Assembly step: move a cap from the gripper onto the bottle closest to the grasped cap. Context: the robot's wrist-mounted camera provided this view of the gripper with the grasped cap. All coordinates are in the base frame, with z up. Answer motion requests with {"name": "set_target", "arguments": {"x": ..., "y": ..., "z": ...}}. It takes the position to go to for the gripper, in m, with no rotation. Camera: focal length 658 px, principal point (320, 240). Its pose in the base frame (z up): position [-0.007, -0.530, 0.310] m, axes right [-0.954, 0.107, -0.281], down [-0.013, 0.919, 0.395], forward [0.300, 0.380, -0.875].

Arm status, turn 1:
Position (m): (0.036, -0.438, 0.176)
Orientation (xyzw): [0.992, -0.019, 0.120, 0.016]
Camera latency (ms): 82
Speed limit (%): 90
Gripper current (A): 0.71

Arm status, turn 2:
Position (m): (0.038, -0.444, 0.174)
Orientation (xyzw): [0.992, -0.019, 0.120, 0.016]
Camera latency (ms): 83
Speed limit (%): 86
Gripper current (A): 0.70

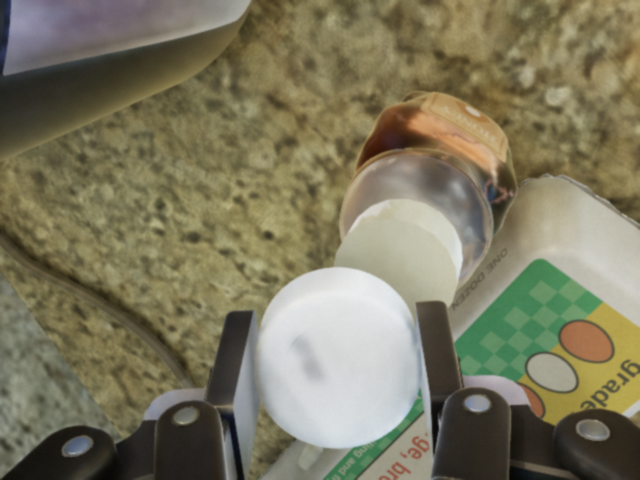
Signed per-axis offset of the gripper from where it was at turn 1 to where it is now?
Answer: (0.002, -0.006, -0.002)
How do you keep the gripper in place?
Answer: {"name": "set_target", "arguments": {"x": 0.038, "y": -0.444, "z": 0.174}}
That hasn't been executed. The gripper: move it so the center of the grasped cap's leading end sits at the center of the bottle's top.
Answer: {"name": "set_target", "arguments": {"x": 0.027, "y": -0.451, "z": 0.149}}
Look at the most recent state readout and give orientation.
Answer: [0.992, -0.019, 0.120, 0.016]
